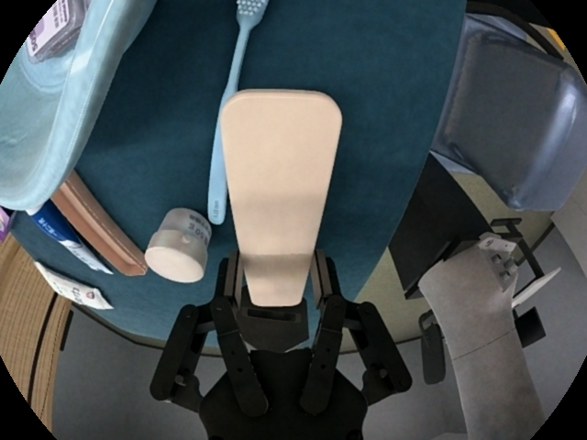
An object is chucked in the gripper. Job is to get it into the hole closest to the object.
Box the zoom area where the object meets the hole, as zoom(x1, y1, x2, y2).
zoom(220, 150, 470, 400)
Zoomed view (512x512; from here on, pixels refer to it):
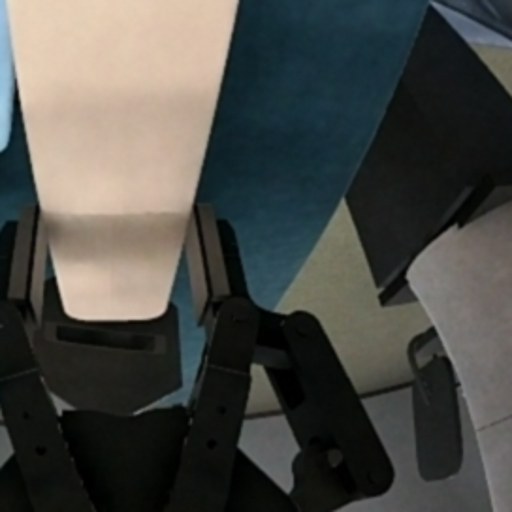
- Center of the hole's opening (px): (106, 339)
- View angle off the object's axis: 21°
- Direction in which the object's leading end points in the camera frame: [-0.07, 0.68, 0.73]
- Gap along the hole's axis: 7.1 mm
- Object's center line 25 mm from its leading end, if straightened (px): (129, 296)
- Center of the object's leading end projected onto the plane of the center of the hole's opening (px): (111, 320)
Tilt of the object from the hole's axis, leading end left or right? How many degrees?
15° right
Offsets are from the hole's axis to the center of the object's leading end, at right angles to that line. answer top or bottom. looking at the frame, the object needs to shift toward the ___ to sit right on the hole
bottom
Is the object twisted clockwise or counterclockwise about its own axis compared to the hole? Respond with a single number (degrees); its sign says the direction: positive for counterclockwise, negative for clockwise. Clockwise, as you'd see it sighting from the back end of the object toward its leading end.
2
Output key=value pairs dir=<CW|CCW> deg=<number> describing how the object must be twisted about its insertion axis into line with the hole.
dir=CW deg=2
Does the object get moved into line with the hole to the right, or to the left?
left
